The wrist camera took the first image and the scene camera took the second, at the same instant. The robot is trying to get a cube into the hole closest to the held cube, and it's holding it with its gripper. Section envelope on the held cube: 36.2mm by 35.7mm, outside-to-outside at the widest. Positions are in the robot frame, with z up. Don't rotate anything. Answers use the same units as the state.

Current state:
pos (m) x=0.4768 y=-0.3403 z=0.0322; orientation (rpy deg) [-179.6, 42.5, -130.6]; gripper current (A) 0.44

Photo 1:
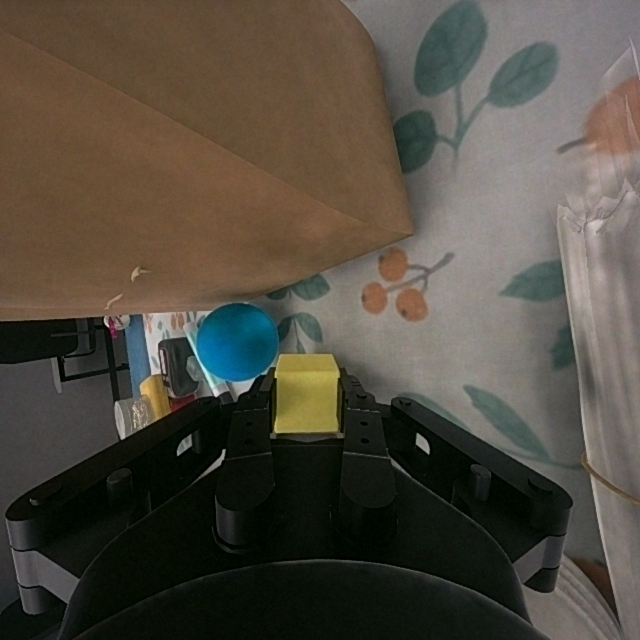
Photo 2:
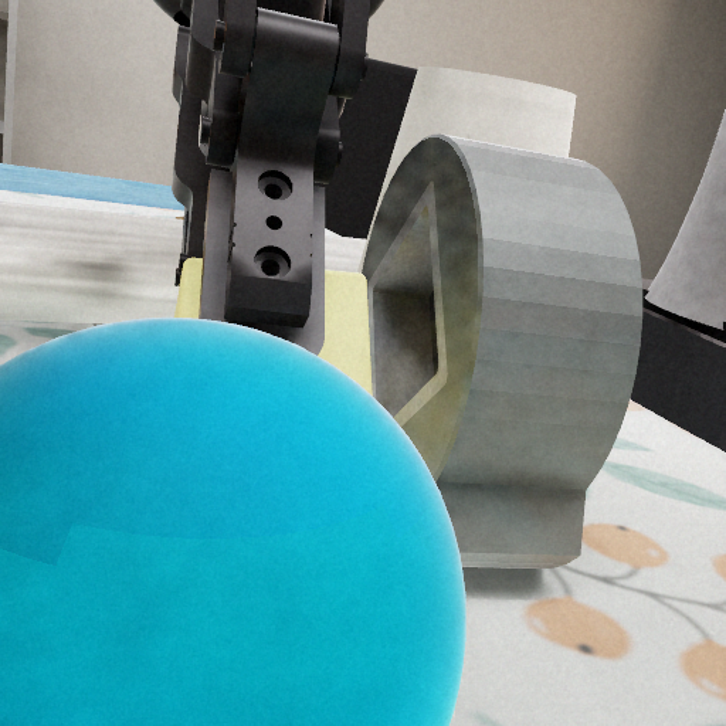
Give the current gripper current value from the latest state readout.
0.44 A
